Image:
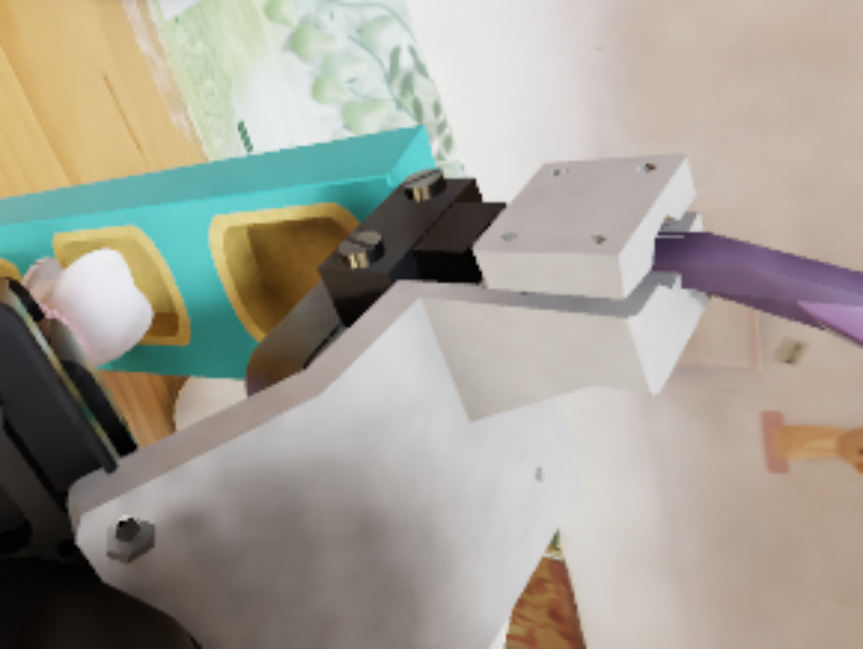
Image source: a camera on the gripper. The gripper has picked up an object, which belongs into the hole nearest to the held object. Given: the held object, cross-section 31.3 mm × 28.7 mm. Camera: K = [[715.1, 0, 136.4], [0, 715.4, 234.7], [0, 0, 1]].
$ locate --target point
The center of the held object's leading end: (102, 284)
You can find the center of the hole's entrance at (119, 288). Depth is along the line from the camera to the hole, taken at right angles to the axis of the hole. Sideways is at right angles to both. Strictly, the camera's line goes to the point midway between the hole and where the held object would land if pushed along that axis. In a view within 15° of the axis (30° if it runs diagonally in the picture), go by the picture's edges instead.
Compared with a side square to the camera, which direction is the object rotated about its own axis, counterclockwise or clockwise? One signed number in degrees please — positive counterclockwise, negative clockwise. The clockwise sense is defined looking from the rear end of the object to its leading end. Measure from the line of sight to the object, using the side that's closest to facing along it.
-24
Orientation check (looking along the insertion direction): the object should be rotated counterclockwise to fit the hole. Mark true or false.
False
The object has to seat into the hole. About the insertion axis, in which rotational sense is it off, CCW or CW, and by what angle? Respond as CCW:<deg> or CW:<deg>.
CCW:5
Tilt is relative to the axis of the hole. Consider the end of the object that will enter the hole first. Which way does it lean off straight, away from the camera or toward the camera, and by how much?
Toward the camera, 5°
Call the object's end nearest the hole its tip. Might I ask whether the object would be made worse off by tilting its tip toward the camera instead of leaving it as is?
Yes
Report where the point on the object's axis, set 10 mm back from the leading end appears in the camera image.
(80, 306)
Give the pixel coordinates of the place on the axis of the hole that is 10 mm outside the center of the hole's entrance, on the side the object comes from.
(99, 308)
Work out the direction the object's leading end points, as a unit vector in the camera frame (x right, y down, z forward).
[0.58, -0.55, 0.60]
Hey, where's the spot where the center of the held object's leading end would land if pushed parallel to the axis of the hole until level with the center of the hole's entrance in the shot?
(112, 275)
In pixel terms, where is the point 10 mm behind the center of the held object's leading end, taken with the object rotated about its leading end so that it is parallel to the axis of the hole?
(80, 305)
